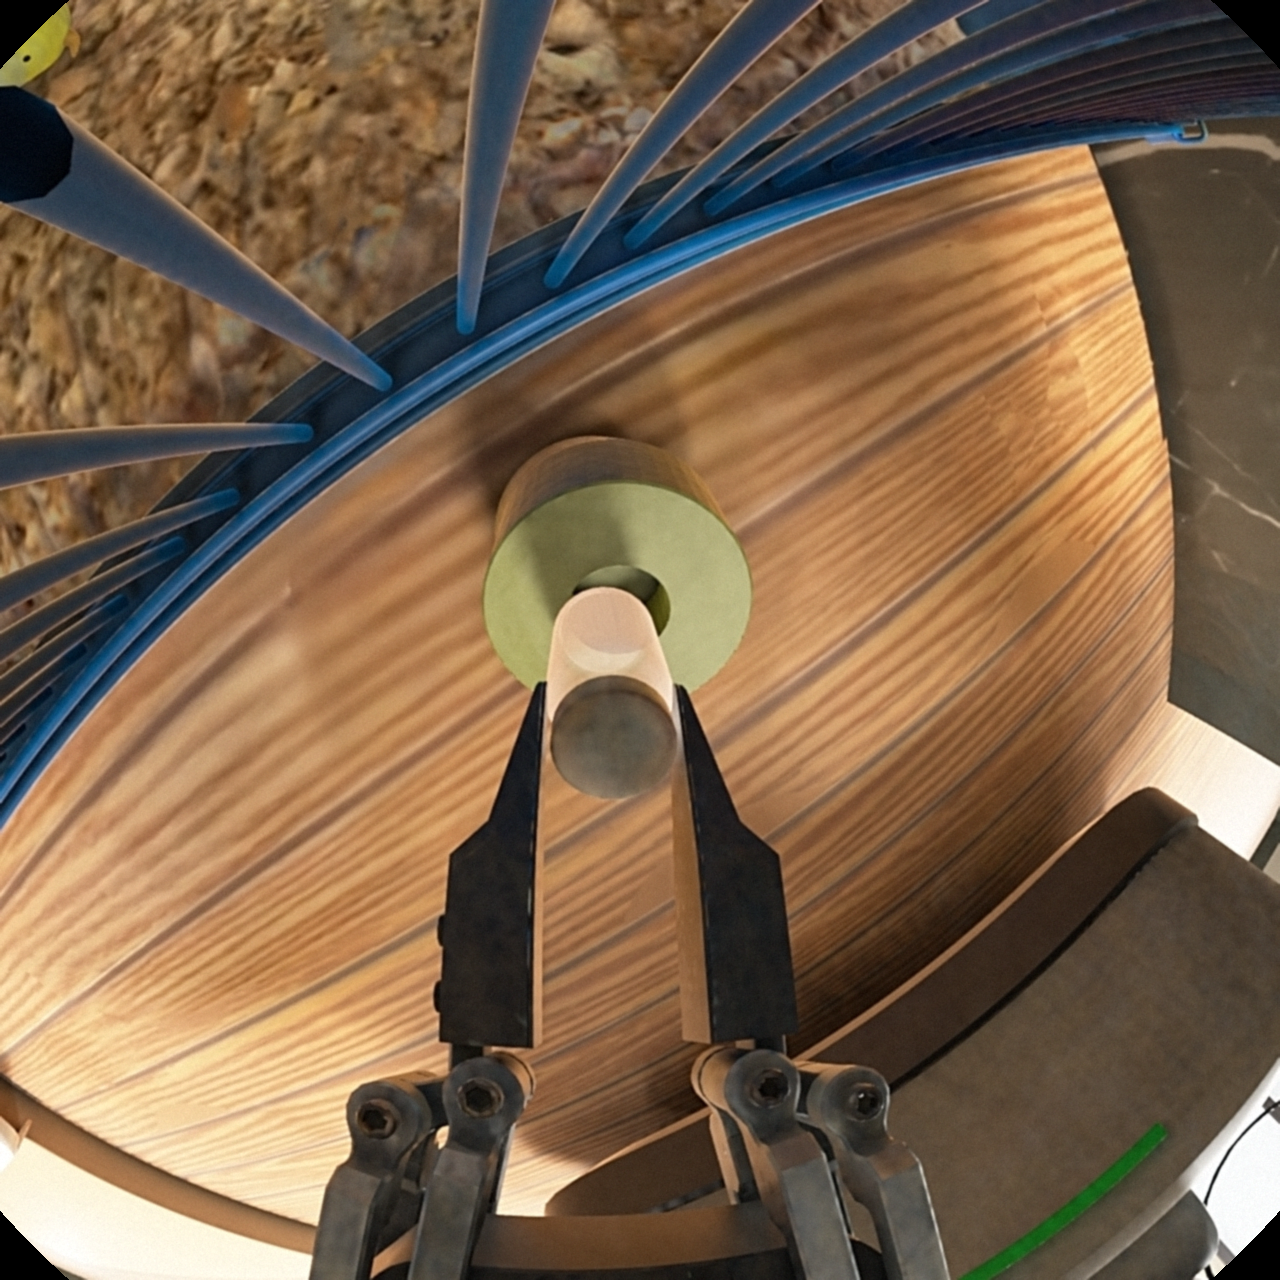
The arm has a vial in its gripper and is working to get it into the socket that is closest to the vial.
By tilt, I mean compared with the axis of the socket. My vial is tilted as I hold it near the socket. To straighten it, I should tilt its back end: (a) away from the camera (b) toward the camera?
a
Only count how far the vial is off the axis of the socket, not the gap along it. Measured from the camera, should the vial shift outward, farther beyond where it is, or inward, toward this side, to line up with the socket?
Inward
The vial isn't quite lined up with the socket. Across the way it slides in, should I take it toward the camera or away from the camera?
toward
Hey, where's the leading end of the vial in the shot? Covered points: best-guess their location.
(603, 633)
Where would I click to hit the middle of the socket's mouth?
(619, 611)
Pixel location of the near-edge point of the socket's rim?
(615, 565)
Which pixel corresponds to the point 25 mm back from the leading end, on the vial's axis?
(607, 677)
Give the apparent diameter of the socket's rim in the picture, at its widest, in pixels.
104
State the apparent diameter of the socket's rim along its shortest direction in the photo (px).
88
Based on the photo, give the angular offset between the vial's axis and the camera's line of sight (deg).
20
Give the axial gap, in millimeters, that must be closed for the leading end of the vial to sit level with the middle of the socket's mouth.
6 mm
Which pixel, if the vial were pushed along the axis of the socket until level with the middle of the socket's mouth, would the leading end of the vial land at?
(602, 620)
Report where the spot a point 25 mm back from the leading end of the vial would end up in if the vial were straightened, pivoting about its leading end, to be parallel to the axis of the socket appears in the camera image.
(608, 703)
